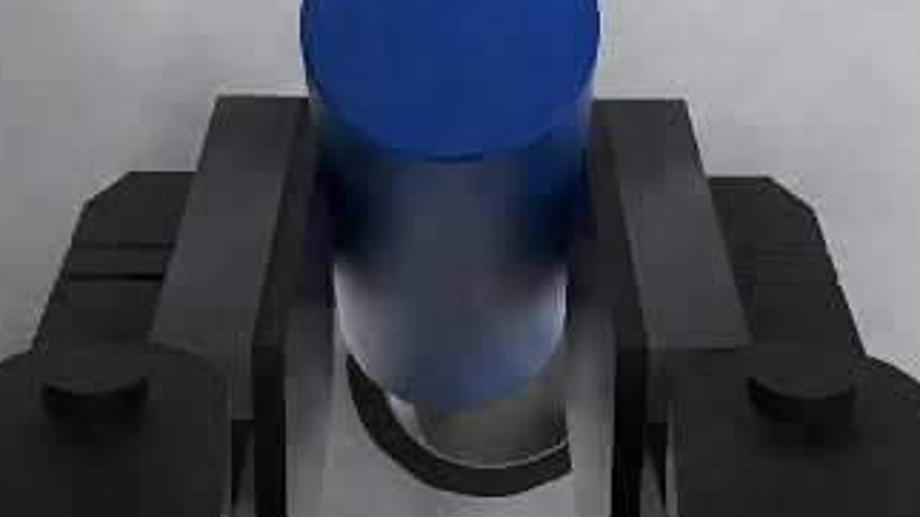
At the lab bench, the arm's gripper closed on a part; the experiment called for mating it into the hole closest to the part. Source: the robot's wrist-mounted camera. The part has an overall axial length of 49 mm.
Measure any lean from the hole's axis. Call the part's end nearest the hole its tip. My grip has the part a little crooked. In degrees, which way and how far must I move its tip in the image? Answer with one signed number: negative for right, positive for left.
-13.5°
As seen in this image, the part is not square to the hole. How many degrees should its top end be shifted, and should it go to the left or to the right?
13.5 degrees, to the left
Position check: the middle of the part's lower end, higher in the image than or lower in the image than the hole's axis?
higher
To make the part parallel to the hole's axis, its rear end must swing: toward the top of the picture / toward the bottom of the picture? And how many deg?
up, 1.3°
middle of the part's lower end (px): [451, 303]
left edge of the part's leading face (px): [338, 303]
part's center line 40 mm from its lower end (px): [450, 86]
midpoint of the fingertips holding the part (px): [450, 289]
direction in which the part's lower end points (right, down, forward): [-0.03, 0.38, 0.93]
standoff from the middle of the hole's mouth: 5.6 mm
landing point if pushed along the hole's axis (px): [469, 328]
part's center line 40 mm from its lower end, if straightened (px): [286, 78]
